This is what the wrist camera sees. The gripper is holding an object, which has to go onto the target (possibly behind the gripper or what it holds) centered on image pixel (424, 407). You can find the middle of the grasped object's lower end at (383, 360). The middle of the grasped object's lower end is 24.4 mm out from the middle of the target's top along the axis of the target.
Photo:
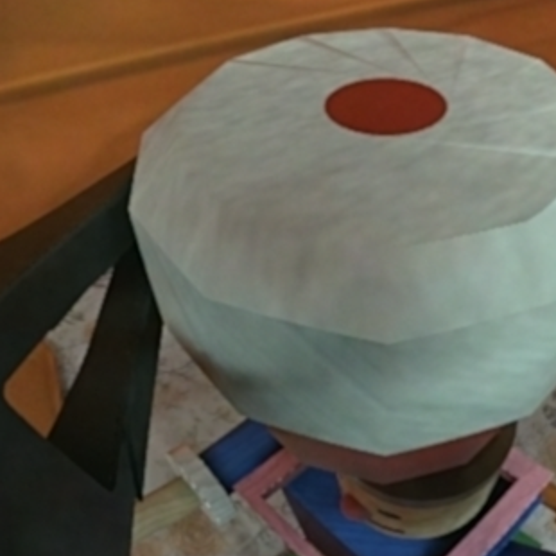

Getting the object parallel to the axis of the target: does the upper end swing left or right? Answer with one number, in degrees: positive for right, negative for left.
0
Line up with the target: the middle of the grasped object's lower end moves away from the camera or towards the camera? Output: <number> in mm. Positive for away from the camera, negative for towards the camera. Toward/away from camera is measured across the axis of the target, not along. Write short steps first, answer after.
Leading end at (383, 360), target at (424, 407)
Gap along the axis ≈ 24.4 mm
Pushed straight on, it lands at (383, 409)
Its miss has a component of 4.2 px towards the camera
Scale that way ≈ 3.6 px/mm
Offset = 4.2 / 3.6 = 1.2 mm
So: 1.2
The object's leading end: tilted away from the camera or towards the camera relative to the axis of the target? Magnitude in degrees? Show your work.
Leading end at (383, 360)
50 mm back along its center line: (385, 161)
If it were straight, that would be at (384, 184)
The difference has a component of 24.8 px away from the camera
At about 4.42 px/mm, that's 24.8 / 4.42 = 5.6 mm
Its upper end leans asin(5.6 / 50) = 6° that way, so its leading end points towards the camera
So: towards, 6 degrees
